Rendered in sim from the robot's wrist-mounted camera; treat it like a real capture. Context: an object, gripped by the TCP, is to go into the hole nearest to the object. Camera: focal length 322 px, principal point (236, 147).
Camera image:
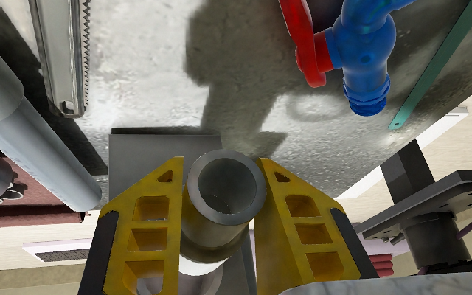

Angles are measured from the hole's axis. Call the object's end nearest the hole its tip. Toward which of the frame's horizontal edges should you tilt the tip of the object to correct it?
Toward the bottom edge

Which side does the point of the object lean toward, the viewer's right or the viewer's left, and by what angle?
The viewer's right, 3°

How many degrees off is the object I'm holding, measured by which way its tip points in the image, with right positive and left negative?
3°

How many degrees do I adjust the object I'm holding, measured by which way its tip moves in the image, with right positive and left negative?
-3°

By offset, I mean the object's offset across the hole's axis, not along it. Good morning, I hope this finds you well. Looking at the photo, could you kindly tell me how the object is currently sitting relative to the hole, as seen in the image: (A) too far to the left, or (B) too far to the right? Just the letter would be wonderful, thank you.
B

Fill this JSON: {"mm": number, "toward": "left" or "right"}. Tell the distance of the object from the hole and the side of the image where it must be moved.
{"mm": 7.8, "toward": "left"}

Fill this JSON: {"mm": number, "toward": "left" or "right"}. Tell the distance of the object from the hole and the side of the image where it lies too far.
{"mm": 7.8, "toward": "right"}

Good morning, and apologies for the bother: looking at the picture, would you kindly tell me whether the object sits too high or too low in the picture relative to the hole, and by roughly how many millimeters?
Too high, by 15.0 mm
